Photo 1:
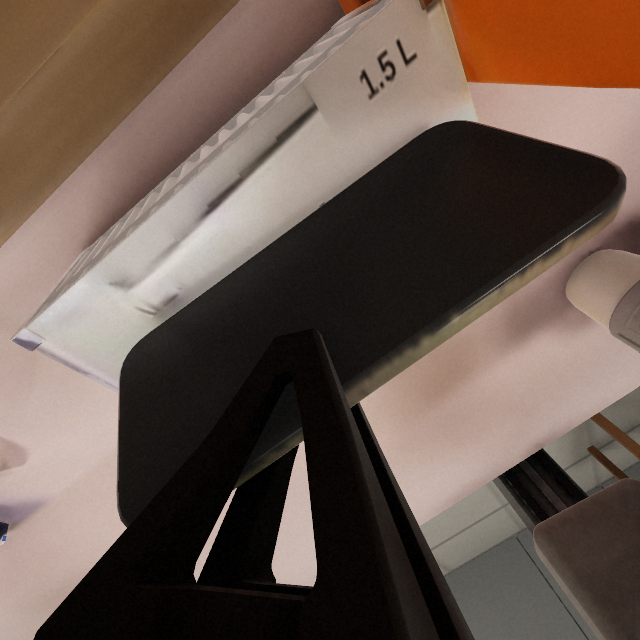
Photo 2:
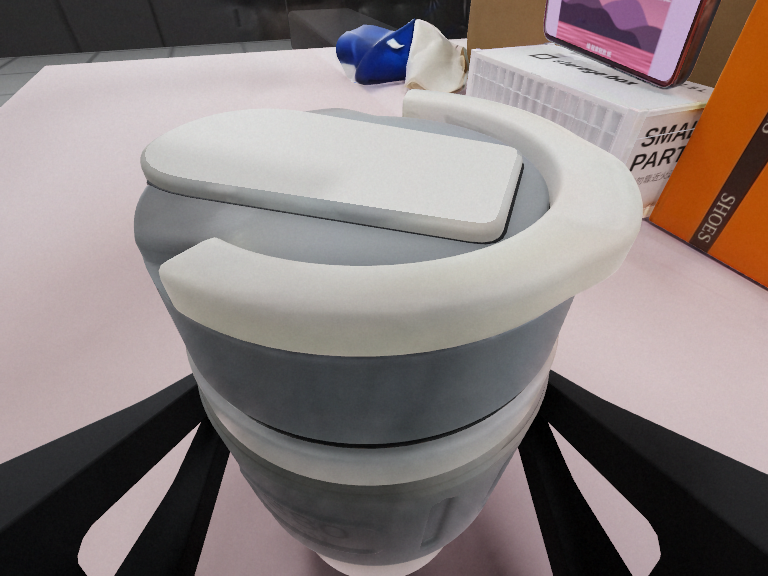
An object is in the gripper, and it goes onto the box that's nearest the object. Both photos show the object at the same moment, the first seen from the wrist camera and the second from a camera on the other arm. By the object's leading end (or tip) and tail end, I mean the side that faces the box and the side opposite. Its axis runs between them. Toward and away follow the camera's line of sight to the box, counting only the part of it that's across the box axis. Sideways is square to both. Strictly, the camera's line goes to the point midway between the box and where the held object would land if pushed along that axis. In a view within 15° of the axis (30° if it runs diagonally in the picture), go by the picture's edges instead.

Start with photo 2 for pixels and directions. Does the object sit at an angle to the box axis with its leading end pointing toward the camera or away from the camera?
Away
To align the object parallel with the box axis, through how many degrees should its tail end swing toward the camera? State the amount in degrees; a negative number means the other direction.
-9
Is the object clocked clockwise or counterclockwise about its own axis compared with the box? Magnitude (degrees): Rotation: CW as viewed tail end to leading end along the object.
Clockwise, 5 degrees
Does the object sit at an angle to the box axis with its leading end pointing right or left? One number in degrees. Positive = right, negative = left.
+5
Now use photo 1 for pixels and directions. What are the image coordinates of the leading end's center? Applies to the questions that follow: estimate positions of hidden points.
(284, 243)
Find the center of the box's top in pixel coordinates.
(281, 263)
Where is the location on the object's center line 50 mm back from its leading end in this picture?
(336, 315)
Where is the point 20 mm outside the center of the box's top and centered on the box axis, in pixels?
(290, 282)
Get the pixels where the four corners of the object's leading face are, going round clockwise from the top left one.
(136, 339), (425, 127), (429, 149), (154, 350)
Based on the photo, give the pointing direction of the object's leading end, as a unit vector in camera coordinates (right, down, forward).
[-0.40, -0.60, 0.69]
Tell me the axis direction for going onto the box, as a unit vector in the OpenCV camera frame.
[-0.27, -0.53, 0.80]
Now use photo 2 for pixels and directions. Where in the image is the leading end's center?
(600, 61)
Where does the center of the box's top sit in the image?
(583, 68)
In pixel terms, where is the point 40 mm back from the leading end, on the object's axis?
(614, 4)
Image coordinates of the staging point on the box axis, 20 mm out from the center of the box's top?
(591, 41)
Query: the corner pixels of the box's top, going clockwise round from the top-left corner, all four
(471, 50), (550, 43), (744, 95), (639, 112)
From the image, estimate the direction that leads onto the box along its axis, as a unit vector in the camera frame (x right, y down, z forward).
[0.00, 0.75, 0.67]
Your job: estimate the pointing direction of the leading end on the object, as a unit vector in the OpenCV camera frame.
[0.16, 0.66, 0.73]
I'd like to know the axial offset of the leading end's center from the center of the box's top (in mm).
6.6 mm
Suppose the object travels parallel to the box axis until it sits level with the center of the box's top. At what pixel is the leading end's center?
(597, 69)
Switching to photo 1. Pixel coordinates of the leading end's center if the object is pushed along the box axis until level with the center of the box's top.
(281, 238)
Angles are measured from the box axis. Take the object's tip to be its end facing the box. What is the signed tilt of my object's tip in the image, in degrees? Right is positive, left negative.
-5°
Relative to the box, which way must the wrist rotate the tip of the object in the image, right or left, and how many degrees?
Right, 5 degrees
